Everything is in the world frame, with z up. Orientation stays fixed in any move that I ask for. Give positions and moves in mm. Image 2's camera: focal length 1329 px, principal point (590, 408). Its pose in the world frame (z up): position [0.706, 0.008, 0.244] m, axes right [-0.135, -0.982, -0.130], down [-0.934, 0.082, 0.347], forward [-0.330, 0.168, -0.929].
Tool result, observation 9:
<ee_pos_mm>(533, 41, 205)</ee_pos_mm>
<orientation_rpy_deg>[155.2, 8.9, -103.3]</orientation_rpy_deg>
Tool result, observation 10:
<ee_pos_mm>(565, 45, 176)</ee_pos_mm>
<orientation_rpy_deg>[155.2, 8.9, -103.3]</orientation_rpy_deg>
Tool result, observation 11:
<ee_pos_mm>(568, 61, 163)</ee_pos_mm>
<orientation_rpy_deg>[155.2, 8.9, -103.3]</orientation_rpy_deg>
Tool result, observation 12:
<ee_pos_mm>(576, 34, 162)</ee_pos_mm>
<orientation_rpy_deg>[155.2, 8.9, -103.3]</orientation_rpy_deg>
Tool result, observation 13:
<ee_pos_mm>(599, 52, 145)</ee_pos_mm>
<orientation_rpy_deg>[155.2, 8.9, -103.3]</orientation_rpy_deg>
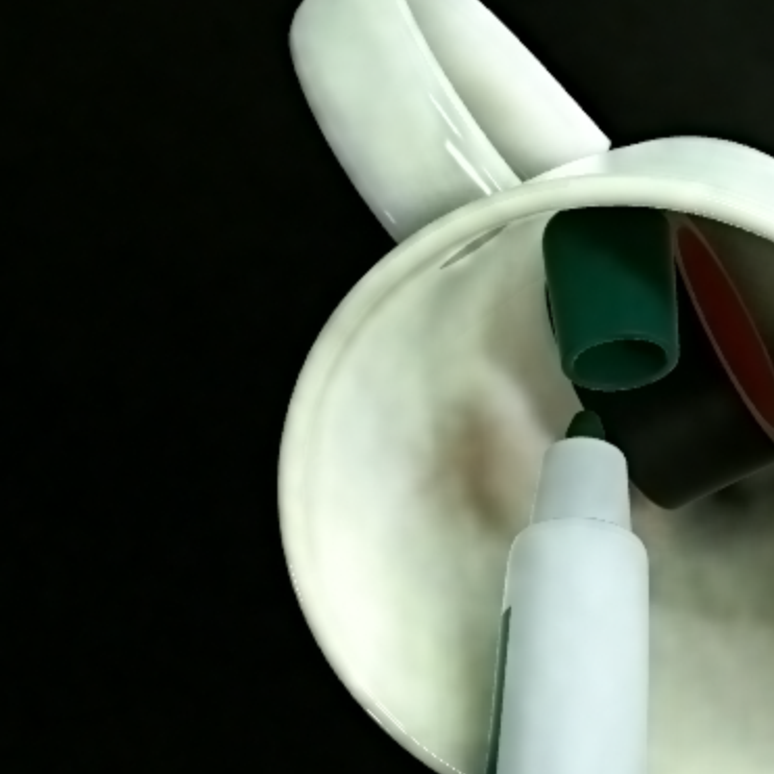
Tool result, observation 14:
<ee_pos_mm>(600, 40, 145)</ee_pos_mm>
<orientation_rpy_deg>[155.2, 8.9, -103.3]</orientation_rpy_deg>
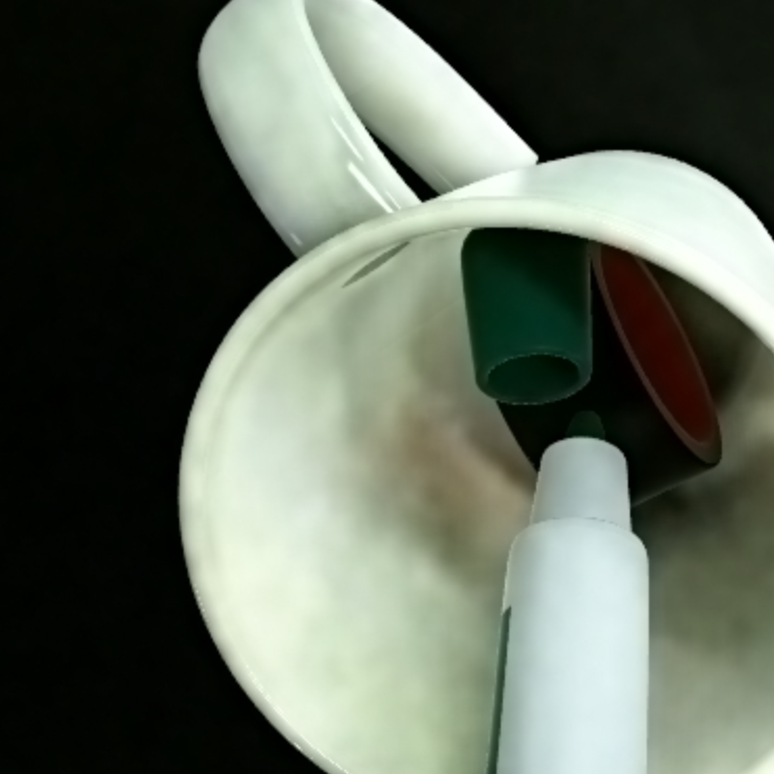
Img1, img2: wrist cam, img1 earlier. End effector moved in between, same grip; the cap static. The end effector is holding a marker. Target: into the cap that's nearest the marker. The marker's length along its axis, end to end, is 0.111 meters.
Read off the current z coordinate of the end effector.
145 mm

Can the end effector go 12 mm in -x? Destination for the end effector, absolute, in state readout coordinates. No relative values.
(588, 40, 145)
